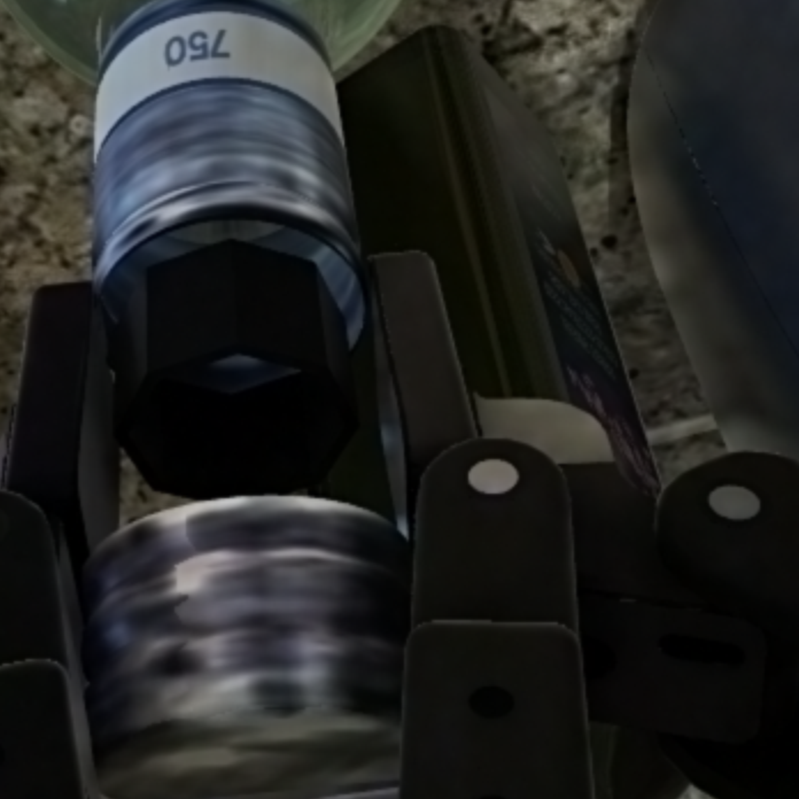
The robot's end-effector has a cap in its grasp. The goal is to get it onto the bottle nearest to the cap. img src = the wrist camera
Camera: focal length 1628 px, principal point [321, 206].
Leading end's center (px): [247, 562]
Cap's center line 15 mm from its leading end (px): [258, 731]
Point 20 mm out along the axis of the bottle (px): [248, 597]
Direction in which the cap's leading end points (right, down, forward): [-0.08, -0.82, 0.56]

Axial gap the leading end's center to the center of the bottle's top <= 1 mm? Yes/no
No
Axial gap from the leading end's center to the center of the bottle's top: 18.1 mm
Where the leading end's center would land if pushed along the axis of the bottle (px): [237, 412]
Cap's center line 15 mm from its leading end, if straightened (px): [257, 710]
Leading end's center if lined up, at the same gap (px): [247, 580]

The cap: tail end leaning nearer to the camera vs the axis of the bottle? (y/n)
No

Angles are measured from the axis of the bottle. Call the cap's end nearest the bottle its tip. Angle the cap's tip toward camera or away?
away

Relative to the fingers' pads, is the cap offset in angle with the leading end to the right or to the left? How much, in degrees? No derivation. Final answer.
0 degrees

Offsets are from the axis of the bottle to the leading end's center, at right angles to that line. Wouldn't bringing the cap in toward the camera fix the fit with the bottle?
No

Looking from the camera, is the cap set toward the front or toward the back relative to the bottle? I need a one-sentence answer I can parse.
It is set toward the front.
